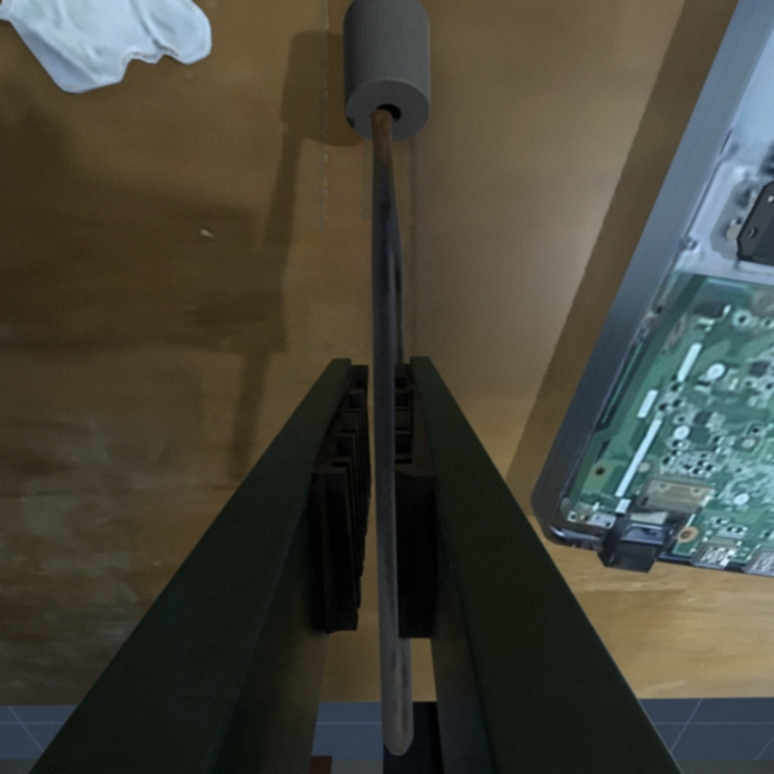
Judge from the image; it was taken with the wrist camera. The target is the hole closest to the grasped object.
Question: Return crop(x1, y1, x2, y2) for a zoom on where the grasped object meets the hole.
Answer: crop(270, 0, 560, 290)
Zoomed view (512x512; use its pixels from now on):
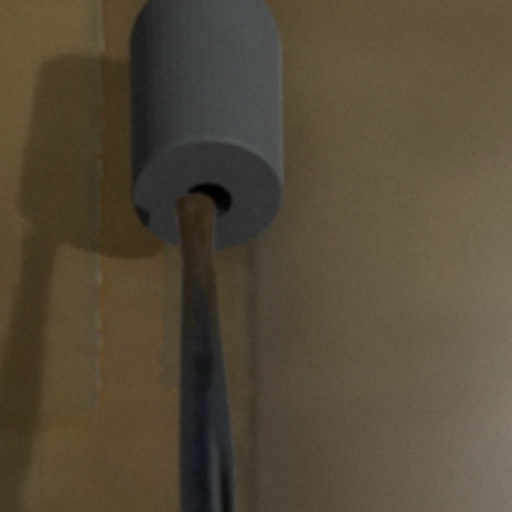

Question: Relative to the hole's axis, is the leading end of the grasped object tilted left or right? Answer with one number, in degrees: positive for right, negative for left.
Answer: -1

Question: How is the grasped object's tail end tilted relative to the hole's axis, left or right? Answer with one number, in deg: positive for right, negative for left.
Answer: 1

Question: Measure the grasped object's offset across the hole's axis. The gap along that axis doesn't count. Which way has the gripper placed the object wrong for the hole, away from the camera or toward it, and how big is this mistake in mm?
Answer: Toward the camera, 7.8 mm.

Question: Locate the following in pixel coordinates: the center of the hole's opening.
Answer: (207, 202)

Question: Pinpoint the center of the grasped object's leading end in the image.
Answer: (195, 207)

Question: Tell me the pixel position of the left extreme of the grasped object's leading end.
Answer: (174, 208)

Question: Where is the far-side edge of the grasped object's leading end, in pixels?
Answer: (195, 222)

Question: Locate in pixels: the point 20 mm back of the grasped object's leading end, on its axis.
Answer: (199, 368)

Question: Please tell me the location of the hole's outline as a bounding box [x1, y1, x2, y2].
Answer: [182, 183, 232, 219]

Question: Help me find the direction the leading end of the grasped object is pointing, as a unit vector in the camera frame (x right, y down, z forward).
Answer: [-0.03, -1.00, -0.02]

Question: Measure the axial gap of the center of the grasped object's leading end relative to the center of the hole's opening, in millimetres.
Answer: 6.4

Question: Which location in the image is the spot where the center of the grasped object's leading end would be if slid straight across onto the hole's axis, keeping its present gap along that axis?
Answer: (208, 248)

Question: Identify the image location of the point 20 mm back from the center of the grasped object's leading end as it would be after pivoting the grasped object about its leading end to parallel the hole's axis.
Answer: (197, 367)

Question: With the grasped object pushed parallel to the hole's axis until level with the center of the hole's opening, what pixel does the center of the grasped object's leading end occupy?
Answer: (194, 157)
